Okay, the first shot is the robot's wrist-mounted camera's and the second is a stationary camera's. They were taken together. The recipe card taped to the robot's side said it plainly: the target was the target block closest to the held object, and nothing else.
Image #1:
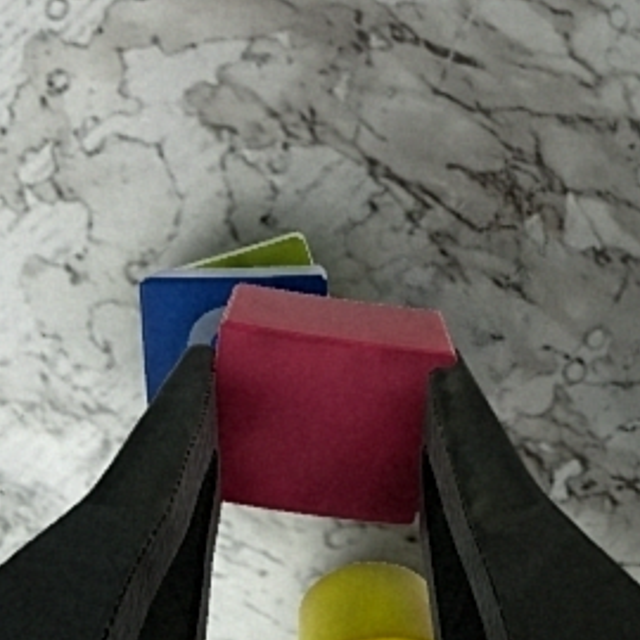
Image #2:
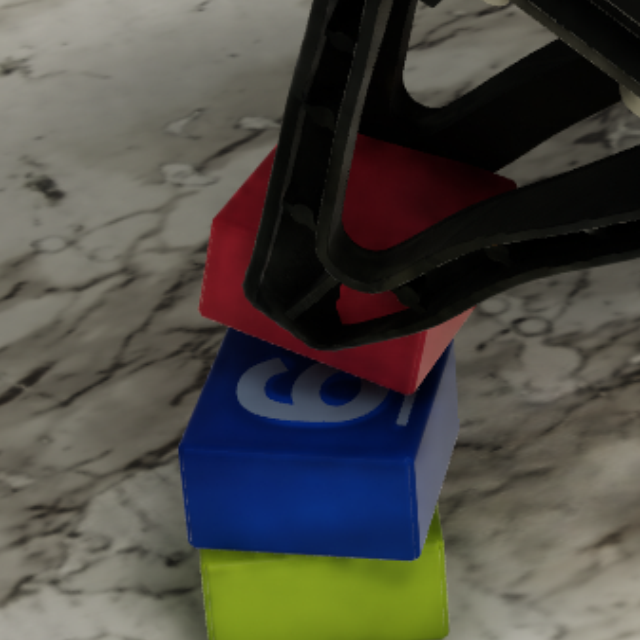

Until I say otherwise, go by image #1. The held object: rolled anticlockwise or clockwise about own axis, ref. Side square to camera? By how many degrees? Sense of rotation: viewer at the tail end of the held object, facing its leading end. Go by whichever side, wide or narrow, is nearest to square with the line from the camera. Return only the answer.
6.8° clockwise
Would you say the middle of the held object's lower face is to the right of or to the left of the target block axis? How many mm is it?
14 mm right
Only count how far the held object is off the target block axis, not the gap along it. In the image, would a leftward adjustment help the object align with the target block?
Yes
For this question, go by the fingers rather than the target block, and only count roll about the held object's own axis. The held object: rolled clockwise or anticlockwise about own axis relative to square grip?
Clockwise
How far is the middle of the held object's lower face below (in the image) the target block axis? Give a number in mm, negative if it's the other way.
1
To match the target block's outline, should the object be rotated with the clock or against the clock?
against
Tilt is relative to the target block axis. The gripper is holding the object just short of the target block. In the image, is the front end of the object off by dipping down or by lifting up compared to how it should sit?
up
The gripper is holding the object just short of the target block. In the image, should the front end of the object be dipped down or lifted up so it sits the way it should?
down
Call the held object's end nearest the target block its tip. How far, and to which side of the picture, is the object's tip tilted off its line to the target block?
2.4° to the right
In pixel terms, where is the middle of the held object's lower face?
(324, 383)
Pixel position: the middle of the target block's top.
(236, 367)
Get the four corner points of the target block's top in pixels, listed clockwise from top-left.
(136, 277), (328, 273), (338, 449), (149, 451)
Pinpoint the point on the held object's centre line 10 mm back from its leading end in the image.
(323, 416)
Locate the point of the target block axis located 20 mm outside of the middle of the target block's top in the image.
(222, 402)
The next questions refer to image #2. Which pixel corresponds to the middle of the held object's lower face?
(350, 296)
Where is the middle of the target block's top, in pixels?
(317, 387)
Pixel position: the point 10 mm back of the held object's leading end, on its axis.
(362, 232)
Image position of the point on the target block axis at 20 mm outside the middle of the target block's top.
(306, 249)
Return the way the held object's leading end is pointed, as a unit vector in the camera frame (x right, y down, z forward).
[-0.16, 0.78, 0.61]
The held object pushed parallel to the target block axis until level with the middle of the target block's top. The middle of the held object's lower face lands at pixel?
(352, 330)
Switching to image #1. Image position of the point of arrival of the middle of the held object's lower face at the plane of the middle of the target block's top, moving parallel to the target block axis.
(323, 374)
